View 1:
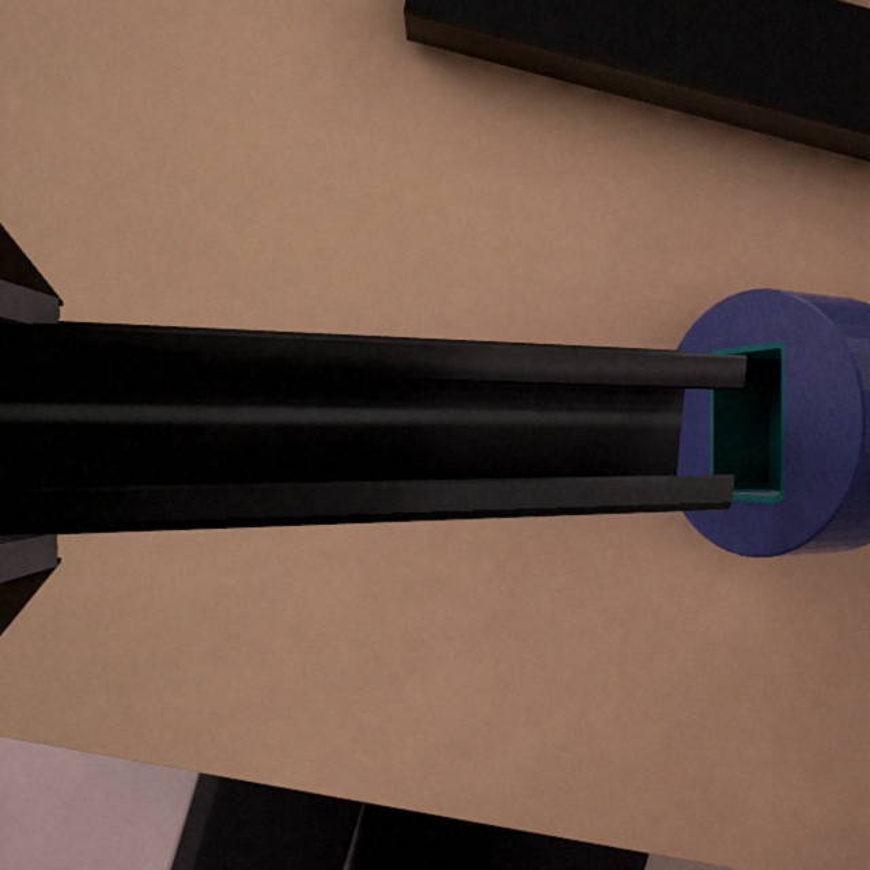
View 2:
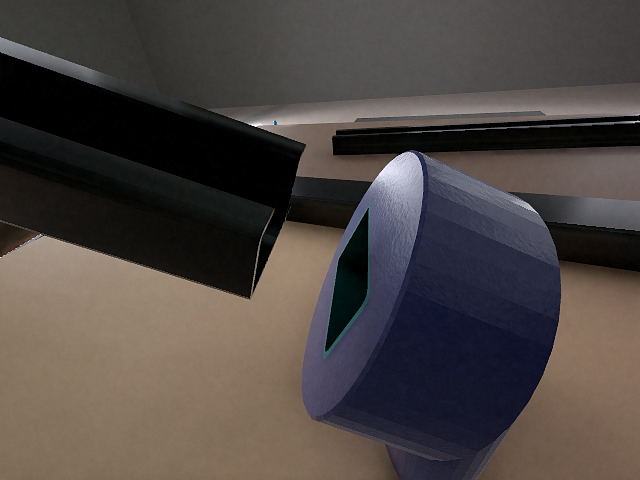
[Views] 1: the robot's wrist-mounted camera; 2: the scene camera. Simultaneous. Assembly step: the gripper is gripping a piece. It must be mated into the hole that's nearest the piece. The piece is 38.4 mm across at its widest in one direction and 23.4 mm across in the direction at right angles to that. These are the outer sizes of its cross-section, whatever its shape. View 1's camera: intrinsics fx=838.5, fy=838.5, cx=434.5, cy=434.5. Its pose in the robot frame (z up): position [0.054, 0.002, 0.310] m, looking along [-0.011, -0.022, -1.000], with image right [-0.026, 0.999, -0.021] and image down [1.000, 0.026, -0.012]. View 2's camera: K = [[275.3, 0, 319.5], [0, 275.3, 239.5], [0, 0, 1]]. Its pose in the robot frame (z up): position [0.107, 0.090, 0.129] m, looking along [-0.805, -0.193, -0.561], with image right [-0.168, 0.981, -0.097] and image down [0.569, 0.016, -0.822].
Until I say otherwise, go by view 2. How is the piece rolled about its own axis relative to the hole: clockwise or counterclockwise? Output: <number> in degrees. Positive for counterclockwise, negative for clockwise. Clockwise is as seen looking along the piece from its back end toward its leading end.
-9
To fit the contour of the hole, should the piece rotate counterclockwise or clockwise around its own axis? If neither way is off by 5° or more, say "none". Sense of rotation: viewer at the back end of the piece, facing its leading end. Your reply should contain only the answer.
counterclockwise
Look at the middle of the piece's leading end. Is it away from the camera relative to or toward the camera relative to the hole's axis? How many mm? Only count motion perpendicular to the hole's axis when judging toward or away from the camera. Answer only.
toward, 7.7 mm
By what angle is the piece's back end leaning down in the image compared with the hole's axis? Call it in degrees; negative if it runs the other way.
+4
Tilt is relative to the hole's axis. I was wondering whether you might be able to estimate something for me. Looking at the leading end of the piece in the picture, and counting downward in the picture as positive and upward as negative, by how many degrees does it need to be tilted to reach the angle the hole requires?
+4°
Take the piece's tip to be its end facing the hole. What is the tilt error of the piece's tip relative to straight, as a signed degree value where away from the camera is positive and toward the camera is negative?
-2°
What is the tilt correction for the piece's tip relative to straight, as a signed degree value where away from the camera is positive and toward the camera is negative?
+2°
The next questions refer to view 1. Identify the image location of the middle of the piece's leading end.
(707, 428)
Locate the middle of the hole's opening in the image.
(745, 423)
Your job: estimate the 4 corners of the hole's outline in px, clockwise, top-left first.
(713, 356), (781, 347), (781, 497), (712, 492)
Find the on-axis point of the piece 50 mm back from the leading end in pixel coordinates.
(532, 427)
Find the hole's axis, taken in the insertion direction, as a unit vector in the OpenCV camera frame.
[0.90, 0.01, 0.43]
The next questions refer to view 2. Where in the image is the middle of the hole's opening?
(348, 273)
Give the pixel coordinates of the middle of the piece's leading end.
(280, 217)
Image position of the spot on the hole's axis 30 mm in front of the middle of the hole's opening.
(251, 234)
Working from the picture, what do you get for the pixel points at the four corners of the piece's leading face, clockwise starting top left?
(307, 143), (291, 206), (249, 304), (259, 238)
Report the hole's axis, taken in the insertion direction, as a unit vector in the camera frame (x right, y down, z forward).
[0.92, 0.37, 0.10]
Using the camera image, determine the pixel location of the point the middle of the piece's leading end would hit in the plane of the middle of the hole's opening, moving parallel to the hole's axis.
(364, 252)
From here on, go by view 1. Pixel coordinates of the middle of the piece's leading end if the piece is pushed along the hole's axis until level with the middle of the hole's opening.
(775, 429)
